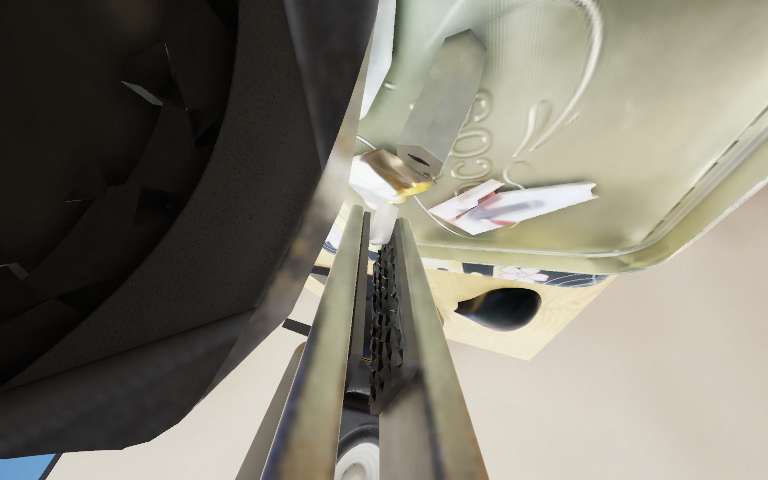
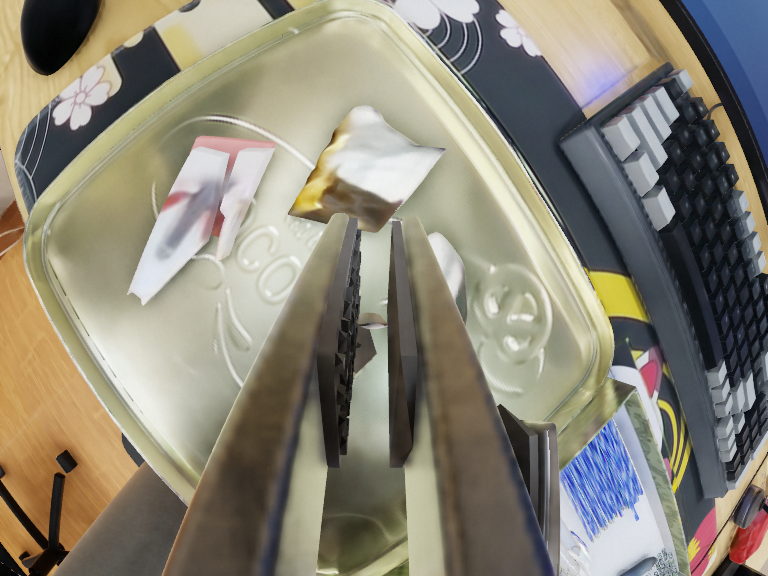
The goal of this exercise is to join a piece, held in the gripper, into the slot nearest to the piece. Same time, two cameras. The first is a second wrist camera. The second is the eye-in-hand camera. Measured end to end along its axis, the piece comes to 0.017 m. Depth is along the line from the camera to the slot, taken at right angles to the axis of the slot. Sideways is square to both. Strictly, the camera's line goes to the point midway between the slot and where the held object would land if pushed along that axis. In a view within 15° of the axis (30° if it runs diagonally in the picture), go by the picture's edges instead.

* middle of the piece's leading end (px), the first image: [389, 203]
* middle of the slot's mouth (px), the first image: [418, 160]
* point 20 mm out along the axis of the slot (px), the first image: [392, 214]
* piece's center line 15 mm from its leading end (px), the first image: [378, 240]
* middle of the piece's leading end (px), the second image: [366, 316]
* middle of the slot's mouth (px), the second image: [348, 345]
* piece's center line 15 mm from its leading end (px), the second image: [373, 325]
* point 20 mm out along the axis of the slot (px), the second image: [361, 323]
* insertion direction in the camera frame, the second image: [-0.25, 0.42, 0.87]
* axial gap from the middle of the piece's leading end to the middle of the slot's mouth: 17 mm
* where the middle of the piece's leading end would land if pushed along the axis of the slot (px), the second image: [355, 334]
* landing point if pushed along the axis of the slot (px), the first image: [410, 160]
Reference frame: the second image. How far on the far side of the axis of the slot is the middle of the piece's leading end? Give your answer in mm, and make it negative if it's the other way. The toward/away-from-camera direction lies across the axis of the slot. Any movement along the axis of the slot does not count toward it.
4
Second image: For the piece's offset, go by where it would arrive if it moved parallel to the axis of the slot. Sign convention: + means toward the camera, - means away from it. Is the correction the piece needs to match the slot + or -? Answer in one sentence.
The correction is +.
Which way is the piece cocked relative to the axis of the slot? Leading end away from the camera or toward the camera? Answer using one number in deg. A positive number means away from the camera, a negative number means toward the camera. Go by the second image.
28.0
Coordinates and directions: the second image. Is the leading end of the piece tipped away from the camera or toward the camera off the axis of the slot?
away
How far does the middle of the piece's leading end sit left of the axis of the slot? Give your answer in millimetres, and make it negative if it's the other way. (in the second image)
0
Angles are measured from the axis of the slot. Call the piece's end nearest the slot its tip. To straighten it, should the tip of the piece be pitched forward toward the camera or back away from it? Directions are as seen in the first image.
The tip should be pitched forward toward the camera.
